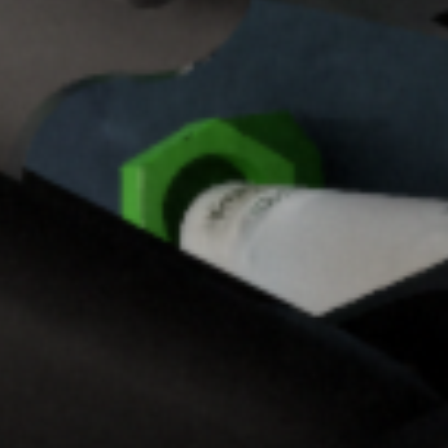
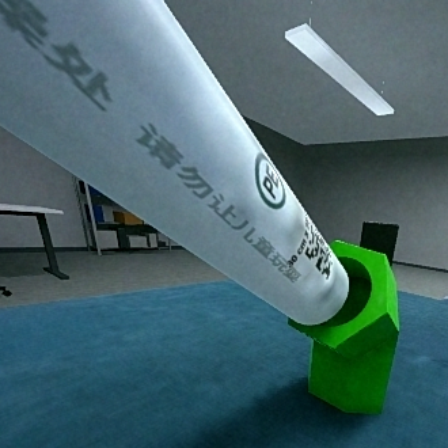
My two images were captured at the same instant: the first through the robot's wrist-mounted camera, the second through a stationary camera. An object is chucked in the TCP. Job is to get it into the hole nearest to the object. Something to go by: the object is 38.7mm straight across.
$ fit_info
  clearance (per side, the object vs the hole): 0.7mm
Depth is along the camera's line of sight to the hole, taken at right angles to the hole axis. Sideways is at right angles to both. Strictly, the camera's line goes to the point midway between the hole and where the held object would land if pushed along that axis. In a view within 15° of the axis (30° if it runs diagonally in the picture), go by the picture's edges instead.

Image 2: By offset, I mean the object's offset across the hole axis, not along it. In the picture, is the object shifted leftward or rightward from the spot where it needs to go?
It's shifted leftward.

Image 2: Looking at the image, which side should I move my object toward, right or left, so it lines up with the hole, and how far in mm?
Right, 7.7 mm

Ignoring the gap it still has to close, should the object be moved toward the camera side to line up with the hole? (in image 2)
Yes

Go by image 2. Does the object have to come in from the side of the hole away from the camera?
Yes
